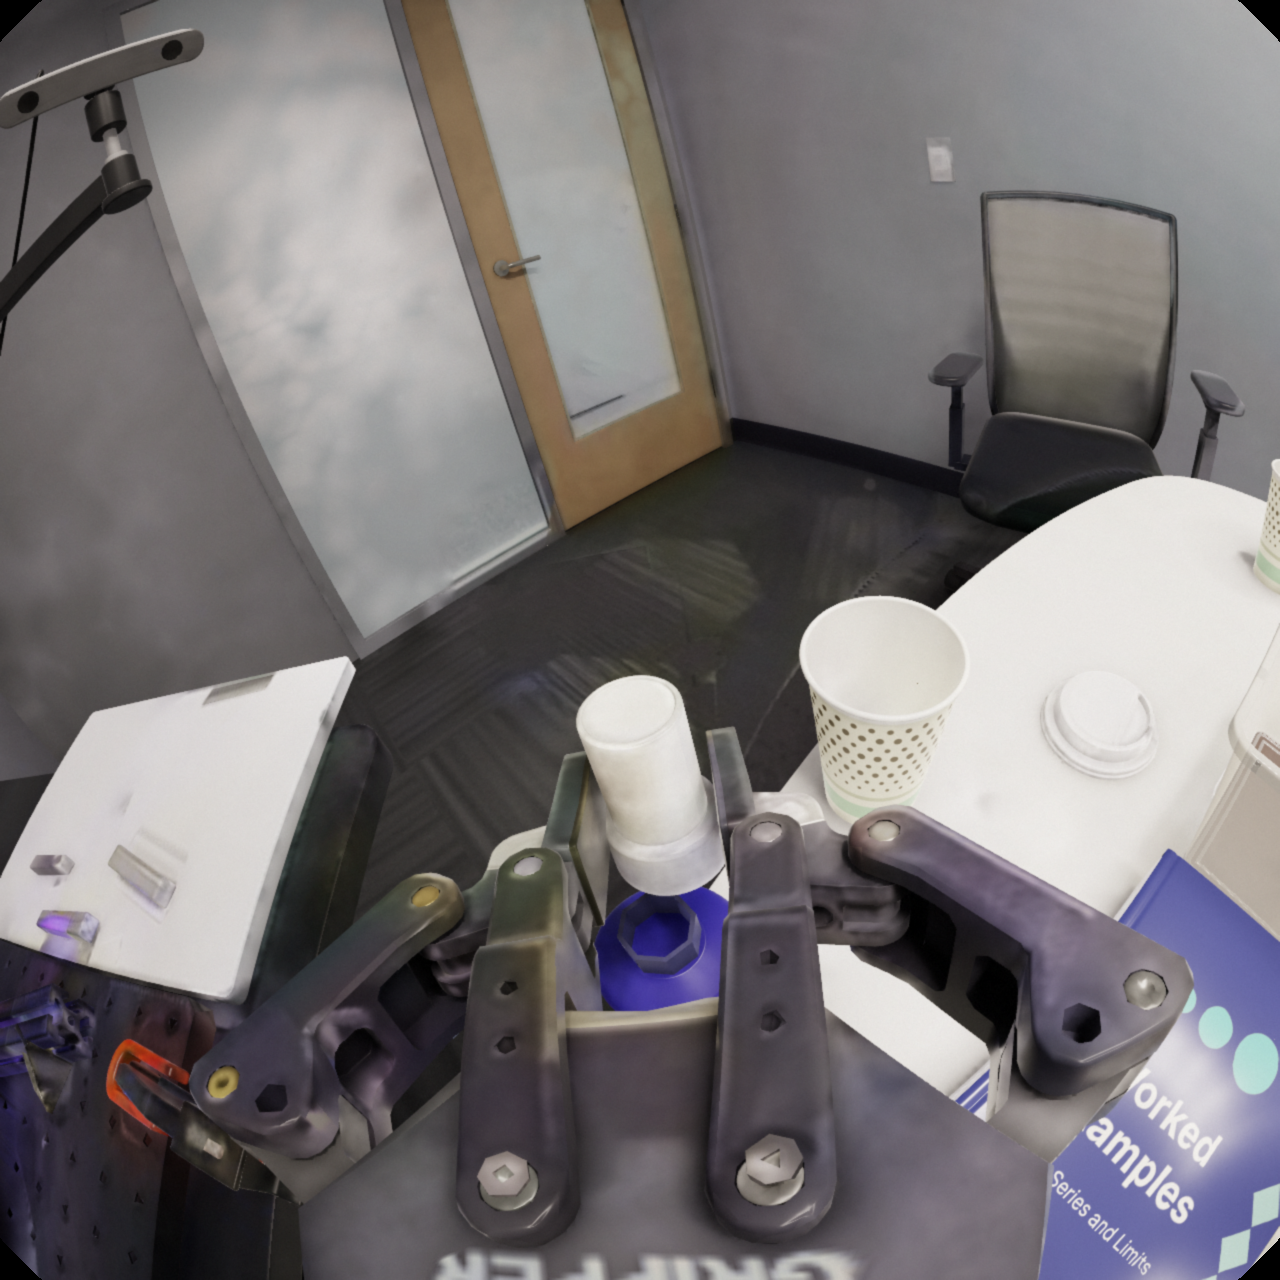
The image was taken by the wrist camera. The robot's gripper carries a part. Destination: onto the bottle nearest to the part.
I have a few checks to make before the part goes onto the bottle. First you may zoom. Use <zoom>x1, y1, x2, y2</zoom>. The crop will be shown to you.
<zoom>520, 700, 880, 1060</zoom>
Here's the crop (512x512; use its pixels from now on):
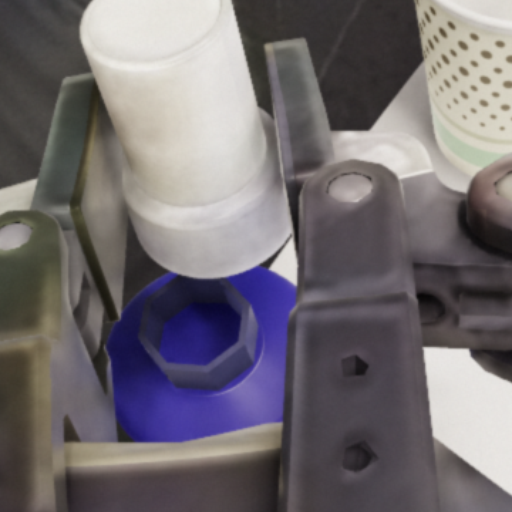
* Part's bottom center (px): (216, 209)
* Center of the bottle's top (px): (193, 321)
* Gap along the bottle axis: 30.8 mm
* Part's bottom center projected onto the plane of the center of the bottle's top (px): (243, 284)

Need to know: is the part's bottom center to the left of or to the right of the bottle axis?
Right

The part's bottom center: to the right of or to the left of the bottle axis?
Right

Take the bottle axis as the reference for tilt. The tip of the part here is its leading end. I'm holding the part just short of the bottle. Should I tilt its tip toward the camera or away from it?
Away from the camera.

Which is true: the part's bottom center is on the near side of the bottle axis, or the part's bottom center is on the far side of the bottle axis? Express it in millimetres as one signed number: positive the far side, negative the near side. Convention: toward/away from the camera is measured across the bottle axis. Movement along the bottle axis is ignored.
3.5
